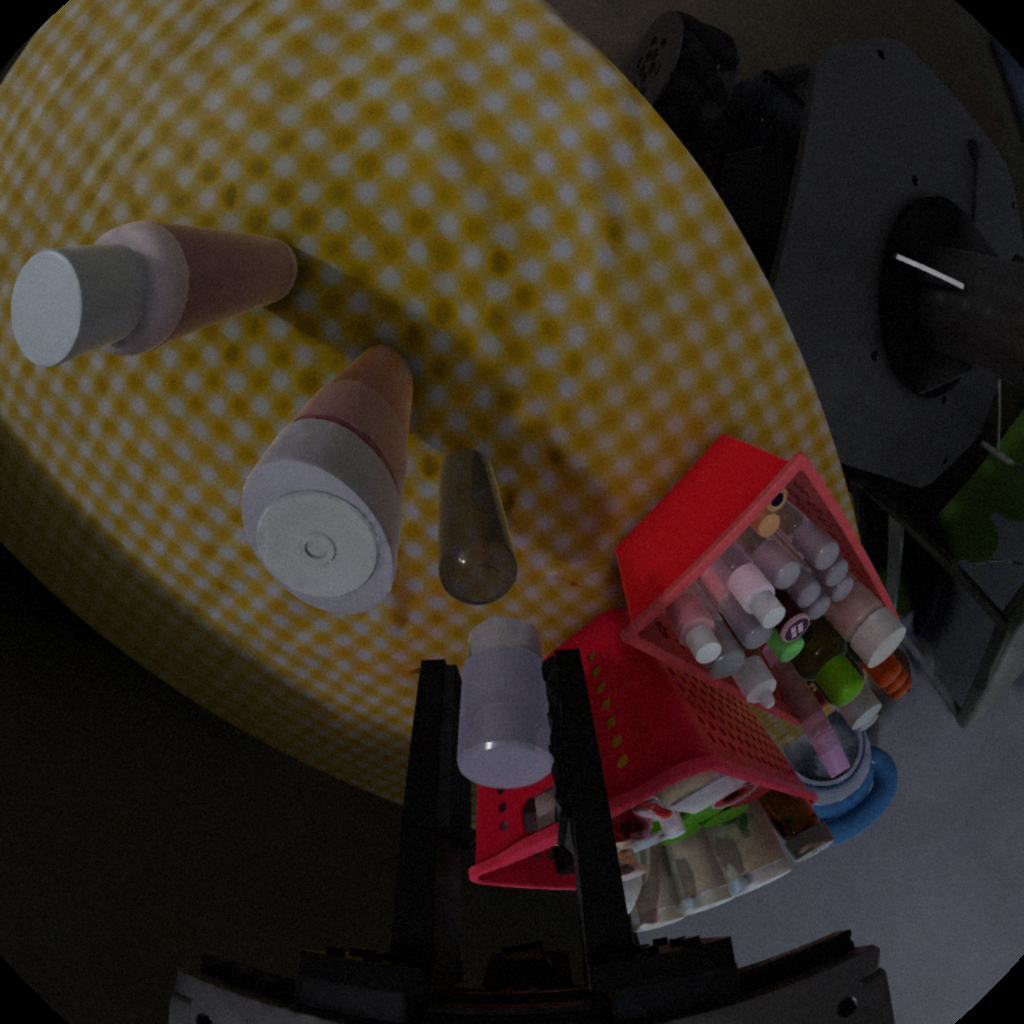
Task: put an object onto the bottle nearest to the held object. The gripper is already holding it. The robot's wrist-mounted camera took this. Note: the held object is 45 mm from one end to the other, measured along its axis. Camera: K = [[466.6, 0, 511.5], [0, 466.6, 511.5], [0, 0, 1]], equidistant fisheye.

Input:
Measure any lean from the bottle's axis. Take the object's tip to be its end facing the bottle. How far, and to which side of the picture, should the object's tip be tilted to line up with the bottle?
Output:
7.2° to the left
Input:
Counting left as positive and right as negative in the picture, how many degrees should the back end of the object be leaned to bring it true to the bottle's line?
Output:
-7.2°
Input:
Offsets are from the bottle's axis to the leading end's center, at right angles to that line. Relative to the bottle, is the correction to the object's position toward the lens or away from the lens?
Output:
Away from the lens
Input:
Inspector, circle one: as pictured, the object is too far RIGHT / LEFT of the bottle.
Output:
Right
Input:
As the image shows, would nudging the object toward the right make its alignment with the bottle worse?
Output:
Yes
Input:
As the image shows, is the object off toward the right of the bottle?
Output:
Yes
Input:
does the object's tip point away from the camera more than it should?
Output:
yes
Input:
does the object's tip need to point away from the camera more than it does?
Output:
no
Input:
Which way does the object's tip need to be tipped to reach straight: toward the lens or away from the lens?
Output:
Toward the lens, by 1.5°.
